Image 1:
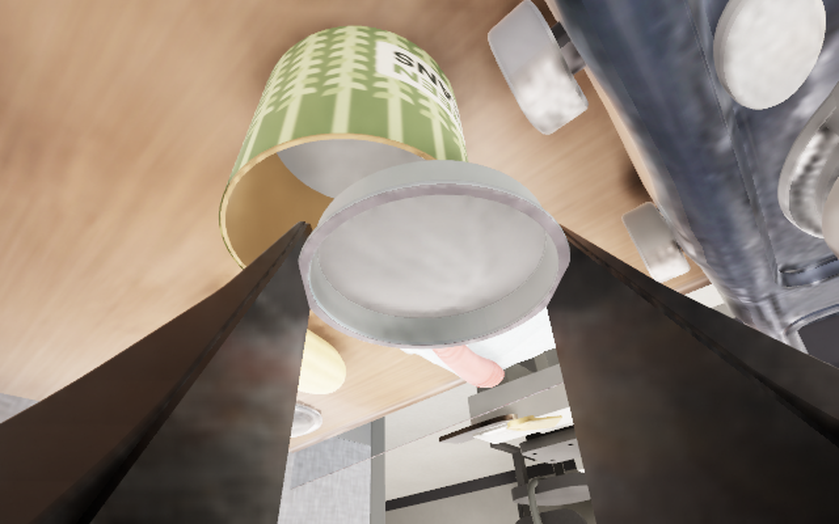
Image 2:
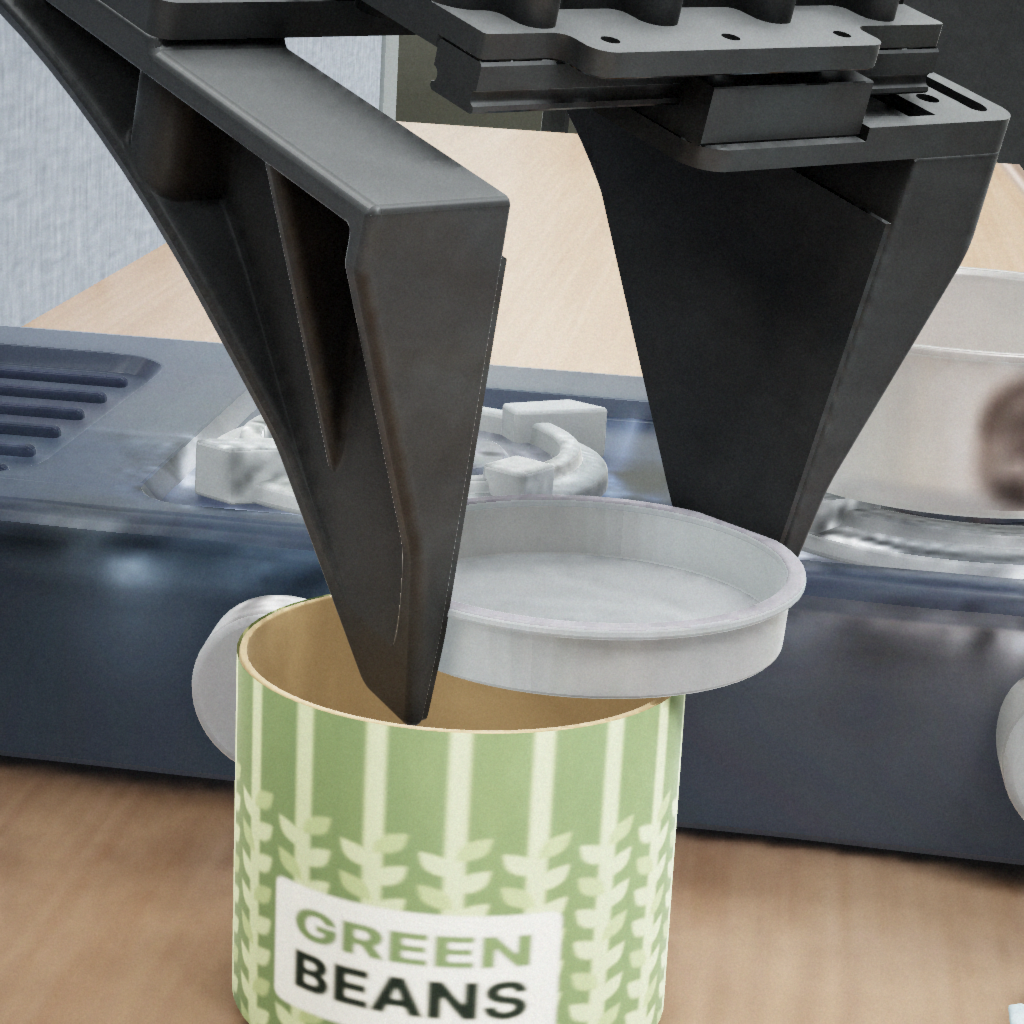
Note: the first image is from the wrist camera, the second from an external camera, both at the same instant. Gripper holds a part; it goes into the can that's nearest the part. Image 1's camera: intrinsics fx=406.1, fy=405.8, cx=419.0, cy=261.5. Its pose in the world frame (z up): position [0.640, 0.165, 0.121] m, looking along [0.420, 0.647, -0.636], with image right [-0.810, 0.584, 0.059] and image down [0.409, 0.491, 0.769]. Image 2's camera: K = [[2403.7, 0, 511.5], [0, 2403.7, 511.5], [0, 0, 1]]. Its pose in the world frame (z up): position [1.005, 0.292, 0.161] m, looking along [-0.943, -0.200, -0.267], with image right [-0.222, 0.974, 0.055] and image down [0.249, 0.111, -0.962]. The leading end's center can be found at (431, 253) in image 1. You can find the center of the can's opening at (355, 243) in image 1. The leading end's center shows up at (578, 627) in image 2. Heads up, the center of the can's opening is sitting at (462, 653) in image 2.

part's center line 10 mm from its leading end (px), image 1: (434, 284)
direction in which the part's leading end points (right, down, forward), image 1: [-0.05, -0.78, 0.63]
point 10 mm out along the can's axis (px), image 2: (466, 585)
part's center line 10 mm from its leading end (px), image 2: (583, 561)
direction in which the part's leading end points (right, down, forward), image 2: [-0.05, 0.96, 0.28]
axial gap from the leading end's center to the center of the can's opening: 1.3 mm
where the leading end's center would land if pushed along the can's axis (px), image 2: (578, 636)
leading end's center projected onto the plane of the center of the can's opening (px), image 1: (431, 249)
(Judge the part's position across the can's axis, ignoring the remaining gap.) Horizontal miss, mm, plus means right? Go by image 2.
16.3 mm
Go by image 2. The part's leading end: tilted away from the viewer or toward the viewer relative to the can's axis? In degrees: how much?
away, 1°
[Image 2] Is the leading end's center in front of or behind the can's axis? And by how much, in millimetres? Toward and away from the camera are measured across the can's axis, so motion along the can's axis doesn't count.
behind, 10.5 mm
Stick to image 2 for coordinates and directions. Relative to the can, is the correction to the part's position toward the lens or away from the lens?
Toward the lens
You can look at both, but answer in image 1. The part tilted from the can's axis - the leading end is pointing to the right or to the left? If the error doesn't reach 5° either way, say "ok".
ok
